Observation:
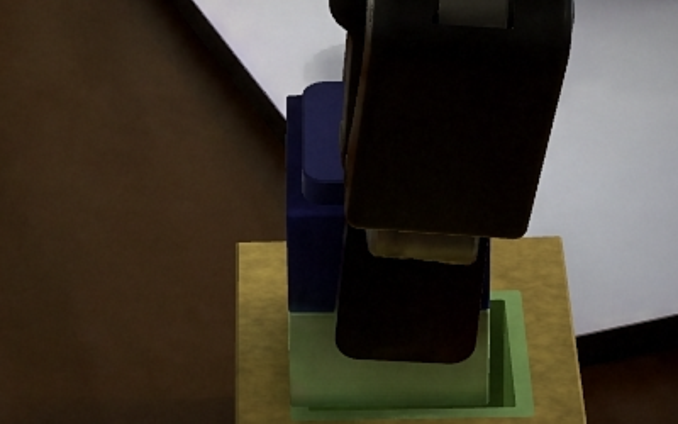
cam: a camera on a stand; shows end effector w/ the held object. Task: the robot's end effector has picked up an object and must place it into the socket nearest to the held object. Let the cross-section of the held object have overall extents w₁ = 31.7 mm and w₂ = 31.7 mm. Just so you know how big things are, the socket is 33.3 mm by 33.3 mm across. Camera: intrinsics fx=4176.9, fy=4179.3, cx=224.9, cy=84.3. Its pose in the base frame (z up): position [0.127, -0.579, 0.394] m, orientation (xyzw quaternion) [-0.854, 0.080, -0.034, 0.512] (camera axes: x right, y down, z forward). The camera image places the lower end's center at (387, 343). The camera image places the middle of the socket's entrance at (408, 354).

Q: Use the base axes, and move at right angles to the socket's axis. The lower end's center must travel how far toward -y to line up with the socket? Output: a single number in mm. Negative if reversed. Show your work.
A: Move to the right ≈ 3.4 mm, along [0.98, -0.20, 0.00]
Move away from the viewer ≈ 0.3 mm, along [0.20, 0.98, 0.00]
y: 3.4 × -0.2 + 0.3 × 0.98 = -0.4 mm
=> 0.4
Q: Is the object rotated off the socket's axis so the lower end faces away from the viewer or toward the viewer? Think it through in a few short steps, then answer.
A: Lower end at (387, 343)
10 mm back along its center line: (387, 295)
If it were straight, that would be at (387, 290)
The difference has a component of 4.5 px toward the viewer
At about 3.19 px/mm, that's 4.5 / 3.19 = 1.4 mm
Its top leans asin(1.4 / 10) = 8° that way, so its lower end points away from the viewer
=> away
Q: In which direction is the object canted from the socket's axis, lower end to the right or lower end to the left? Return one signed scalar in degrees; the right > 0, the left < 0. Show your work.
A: Lower end at (387, 343)
10 mm back along its center line: (387, 295)
If it were straight, that would be at (387, 290)
The difference has a component of 0.1 px to the right
At about 6.18 px/mm, that's 0.1 / 6.18 = 0.0 mm
Its top leans asin(0.0 / 10) = 0° that way
=> 0
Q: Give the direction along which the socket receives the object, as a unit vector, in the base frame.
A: [0.00, 0.00, -1.00]
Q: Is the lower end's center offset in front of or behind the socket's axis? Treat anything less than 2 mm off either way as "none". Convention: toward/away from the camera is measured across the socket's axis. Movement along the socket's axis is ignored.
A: none
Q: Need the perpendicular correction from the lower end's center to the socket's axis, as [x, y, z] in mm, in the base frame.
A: [3.4, -0.4, 0.0]
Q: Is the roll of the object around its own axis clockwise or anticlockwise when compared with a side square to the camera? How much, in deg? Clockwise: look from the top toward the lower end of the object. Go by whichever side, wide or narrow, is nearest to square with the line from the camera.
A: anticlockwise, 1 deg
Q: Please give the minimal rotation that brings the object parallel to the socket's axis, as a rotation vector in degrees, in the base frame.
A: [-8, 2, 0]
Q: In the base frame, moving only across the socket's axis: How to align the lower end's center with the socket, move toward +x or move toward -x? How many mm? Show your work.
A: Move to the right ≈ 3.4 mm, along [0.98, -0.20, 0.00]
Move away from the viewer ≈ 0.3 mm, along [0.20, 0.98, 0.00]
x: 3.4 × 0.98 + 0.3 × 0.2 = 3.4 mm
=> +x, 3.4 mm
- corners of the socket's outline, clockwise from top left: (305, 303), (504, 299), (516, 407), (308, 411)
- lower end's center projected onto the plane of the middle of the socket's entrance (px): (387, 355)
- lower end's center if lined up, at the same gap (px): (408, 342)
